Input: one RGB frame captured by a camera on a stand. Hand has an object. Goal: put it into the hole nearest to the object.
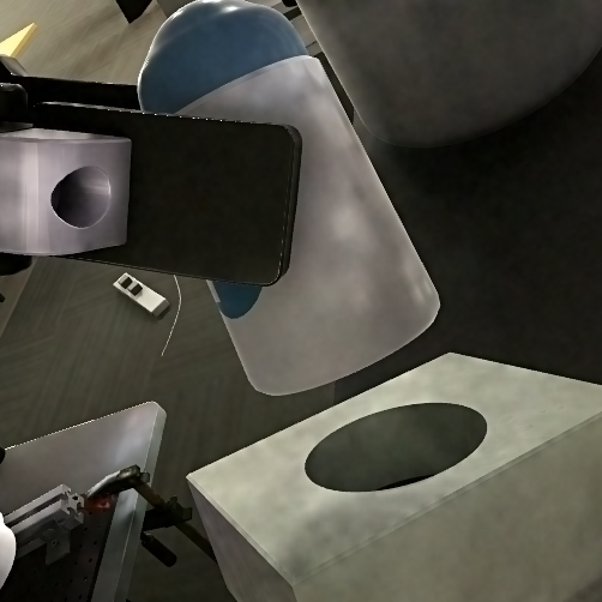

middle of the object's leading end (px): [348, 351]
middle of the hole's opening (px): [393, 443]
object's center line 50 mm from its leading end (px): [219, 73]
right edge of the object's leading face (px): [441, 310]
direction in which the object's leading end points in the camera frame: [0.43, 0.89, 0.18]
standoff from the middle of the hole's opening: 23.4 mm
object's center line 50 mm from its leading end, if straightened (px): [259, 52]
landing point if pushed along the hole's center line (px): [384, 472]
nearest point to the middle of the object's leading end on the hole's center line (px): [360, 330]
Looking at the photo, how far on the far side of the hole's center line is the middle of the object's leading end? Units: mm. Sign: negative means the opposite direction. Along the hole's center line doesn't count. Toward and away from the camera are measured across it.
-10.9
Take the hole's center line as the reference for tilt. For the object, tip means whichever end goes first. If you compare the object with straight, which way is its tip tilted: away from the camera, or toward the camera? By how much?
Toward the camera, 4 degrees
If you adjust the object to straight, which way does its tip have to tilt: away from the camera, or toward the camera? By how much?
Away from the camera, 4 degrees
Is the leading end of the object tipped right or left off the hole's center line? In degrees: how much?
right, 8°
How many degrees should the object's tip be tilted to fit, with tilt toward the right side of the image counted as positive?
-8°
